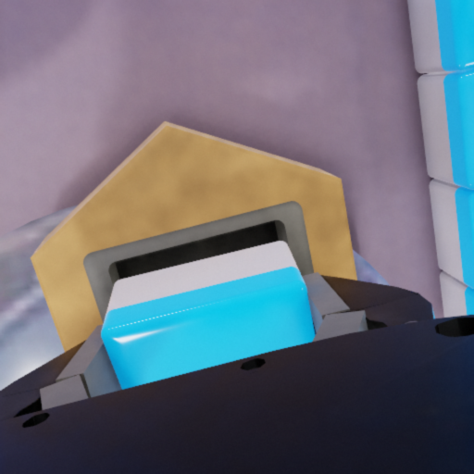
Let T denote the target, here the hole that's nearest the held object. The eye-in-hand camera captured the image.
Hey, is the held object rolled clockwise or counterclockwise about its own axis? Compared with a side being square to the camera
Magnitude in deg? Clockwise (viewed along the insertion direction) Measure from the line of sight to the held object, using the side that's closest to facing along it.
9° counterclockwise
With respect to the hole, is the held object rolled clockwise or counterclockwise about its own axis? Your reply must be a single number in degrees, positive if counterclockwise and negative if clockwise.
1
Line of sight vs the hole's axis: 24°
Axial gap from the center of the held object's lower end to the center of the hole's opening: 8.6 mm
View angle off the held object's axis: 31°
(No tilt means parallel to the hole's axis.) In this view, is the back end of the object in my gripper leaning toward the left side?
Yes
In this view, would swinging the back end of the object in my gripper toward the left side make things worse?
Yes
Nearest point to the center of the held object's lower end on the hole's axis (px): (214,311)
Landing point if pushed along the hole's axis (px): (210,300)
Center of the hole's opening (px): (211,300)
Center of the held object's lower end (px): (214,311)
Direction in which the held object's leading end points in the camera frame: [-0.09, -0.39, 0.92]
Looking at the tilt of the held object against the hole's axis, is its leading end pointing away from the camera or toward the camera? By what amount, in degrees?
6° toward
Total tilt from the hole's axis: 8°
